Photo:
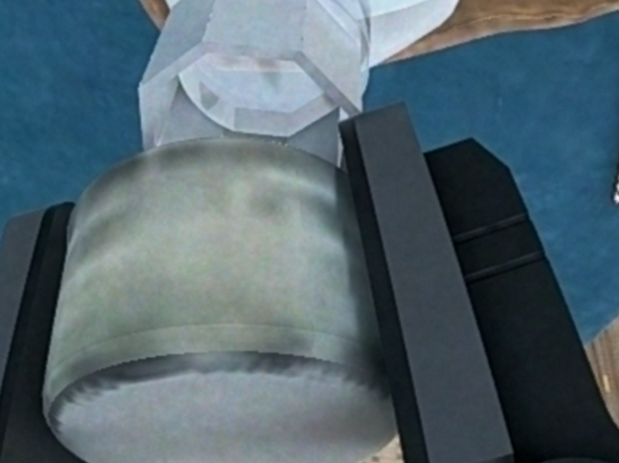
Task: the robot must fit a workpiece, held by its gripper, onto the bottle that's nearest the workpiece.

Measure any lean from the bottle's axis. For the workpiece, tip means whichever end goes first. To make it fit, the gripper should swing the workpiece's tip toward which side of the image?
Right
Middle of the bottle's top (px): (246, 134)
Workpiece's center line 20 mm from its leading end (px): (227, 429)
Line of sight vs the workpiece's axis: 51°
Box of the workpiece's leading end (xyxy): [68, 134, 380, 333]
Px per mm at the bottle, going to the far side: 6.6
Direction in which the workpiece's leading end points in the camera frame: [-0.05, -0.59, 0.80]
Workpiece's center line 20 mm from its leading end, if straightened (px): (193, 428)
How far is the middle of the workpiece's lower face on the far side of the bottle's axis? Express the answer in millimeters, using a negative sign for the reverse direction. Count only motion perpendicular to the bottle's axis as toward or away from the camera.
+4.4
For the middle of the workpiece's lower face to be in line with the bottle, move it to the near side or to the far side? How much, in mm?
Near side, 4.4 mm
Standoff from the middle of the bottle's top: 13.5 mm
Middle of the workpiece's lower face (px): (224, 251)
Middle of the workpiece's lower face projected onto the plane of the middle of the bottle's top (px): (240, 162)
